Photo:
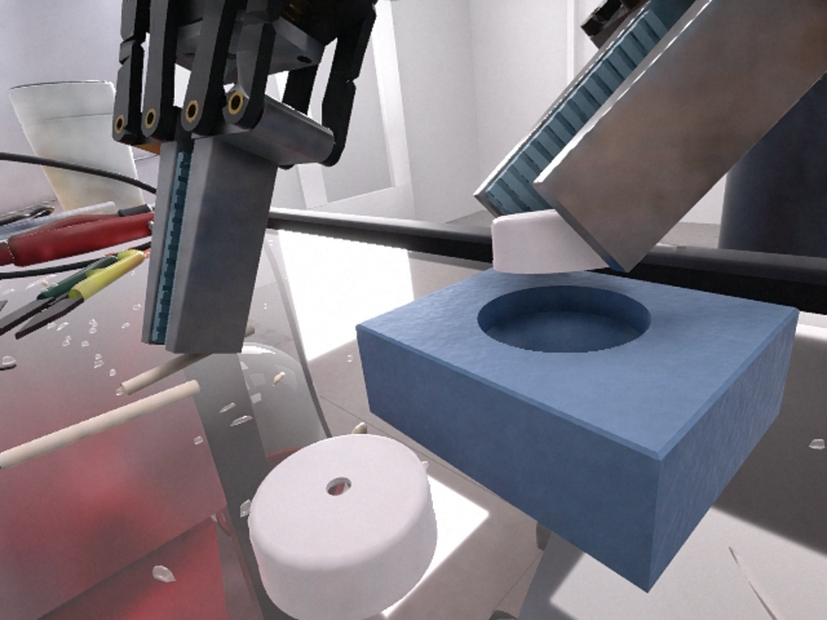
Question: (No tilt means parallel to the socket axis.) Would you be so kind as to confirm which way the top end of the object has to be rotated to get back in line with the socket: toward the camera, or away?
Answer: Toward

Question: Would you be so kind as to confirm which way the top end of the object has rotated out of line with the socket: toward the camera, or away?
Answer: Away

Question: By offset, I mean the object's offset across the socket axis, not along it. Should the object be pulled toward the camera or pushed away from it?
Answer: pulled

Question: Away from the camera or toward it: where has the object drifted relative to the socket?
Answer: Away from it

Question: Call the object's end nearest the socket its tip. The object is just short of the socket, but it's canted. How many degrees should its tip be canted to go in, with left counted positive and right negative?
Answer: +2.8°

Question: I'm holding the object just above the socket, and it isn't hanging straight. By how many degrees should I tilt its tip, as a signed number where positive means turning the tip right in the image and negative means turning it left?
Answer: -2.8°

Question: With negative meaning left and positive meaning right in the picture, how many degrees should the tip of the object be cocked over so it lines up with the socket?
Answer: -2.8°
